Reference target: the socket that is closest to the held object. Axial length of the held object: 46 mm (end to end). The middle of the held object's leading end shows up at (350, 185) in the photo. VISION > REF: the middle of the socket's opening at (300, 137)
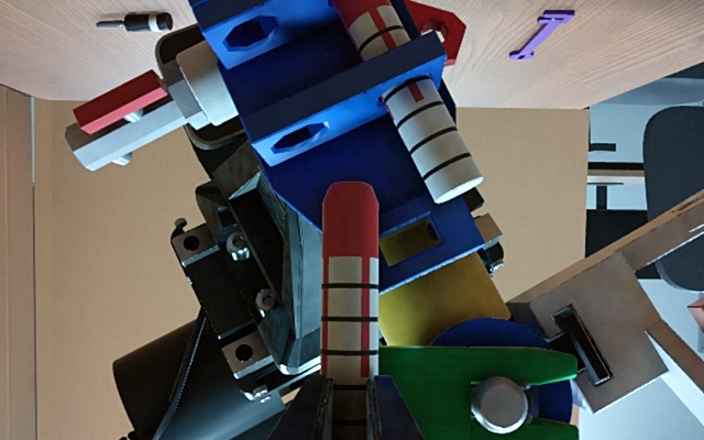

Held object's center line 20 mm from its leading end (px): (349, 309)
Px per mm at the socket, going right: 5.8
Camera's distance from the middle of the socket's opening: 11.3 cm
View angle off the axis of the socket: 74°
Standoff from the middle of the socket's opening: 12.5 mm
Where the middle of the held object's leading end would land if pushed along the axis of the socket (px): (318, 117)

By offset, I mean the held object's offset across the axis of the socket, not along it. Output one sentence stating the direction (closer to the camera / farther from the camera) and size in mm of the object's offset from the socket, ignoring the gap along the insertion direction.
The object is 6.2 mm closer to the camera.

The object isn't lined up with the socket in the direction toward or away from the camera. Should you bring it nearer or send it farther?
Farther

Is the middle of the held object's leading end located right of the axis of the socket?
Yes

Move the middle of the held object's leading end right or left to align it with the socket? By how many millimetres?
4.2 mm left

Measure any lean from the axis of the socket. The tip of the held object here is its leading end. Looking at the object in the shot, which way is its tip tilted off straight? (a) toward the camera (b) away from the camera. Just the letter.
b

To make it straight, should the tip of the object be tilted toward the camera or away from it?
The tip should be tilted 2° toward the camera.
